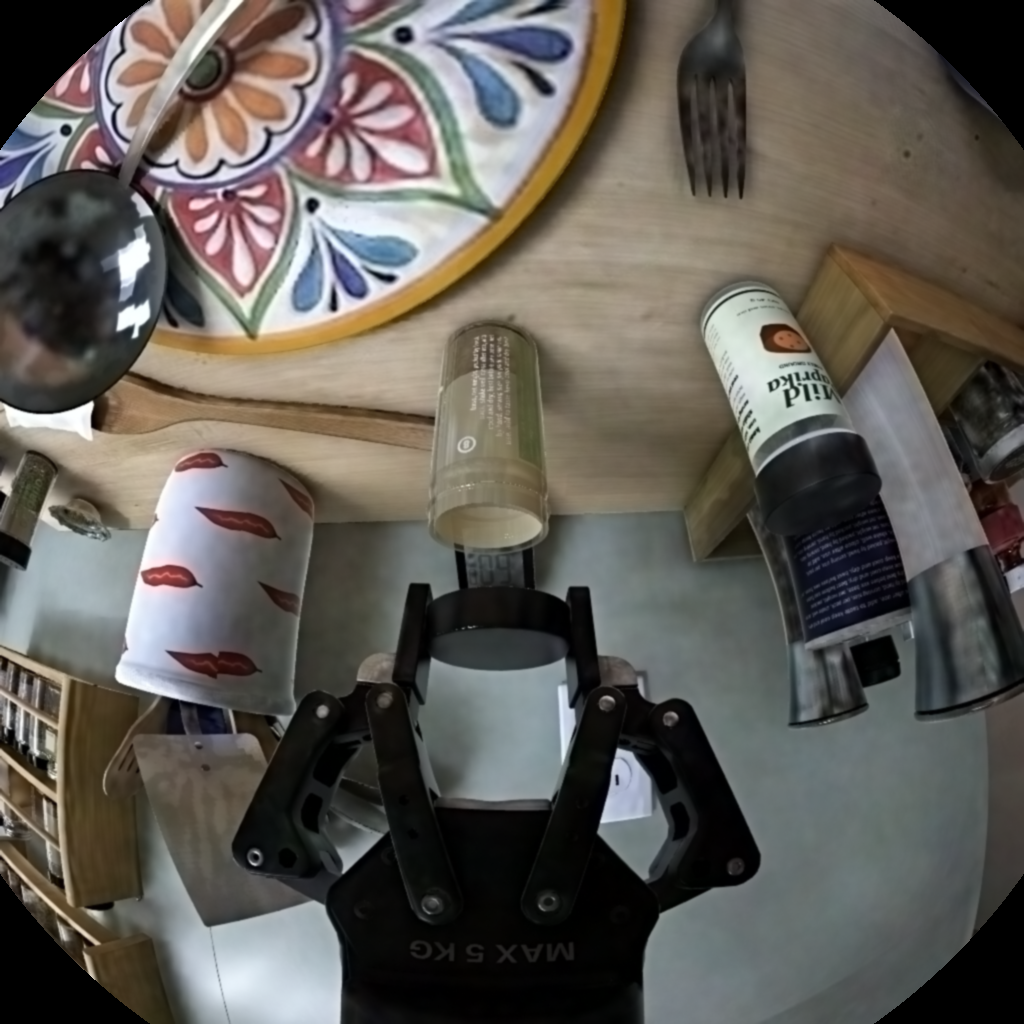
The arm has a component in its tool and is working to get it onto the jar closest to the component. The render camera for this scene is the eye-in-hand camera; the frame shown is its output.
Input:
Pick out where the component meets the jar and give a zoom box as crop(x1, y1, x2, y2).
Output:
crop(360, 480, 630, 750)
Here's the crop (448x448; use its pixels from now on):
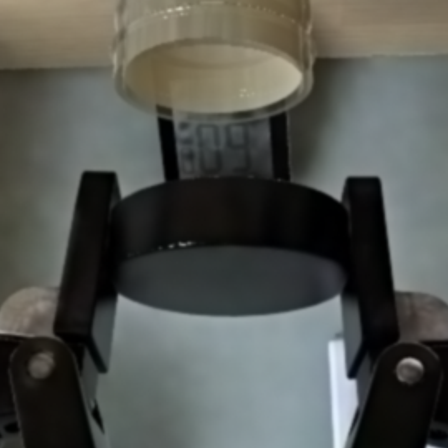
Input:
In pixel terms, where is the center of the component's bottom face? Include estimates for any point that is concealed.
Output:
(229, 227)
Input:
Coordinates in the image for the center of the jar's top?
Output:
(212, 87)
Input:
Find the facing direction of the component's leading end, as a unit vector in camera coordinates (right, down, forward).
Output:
[-0.01, -0.81, 0.58]
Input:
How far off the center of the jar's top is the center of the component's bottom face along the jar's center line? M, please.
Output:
0.0329 m
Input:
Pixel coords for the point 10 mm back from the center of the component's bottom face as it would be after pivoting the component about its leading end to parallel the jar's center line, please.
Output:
(229, 274)
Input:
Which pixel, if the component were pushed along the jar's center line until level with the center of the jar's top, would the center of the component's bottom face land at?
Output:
(227, 84)
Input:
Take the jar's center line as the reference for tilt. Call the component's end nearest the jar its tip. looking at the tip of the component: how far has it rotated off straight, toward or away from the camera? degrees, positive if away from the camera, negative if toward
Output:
+9°
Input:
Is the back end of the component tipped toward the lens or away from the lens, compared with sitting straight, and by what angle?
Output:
Toward the lens, 9°
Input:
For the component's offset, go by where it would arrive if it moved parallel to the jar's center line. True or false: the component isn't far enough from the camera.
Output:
True
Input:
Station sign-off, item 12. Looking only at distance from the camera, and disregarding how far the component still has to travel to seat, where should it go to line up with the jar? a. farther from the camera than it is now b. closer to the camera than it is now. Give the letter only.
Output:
a
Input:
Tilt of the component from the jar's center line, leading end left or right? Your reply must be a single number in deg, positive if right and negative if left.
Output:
1
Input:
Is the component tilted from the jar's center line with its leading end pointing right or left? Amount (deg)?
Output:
Right, 1°
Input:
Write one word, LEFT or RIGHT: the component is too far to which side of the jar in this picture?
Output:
RIGHT
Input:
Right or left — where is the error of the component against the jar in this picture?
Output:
Right
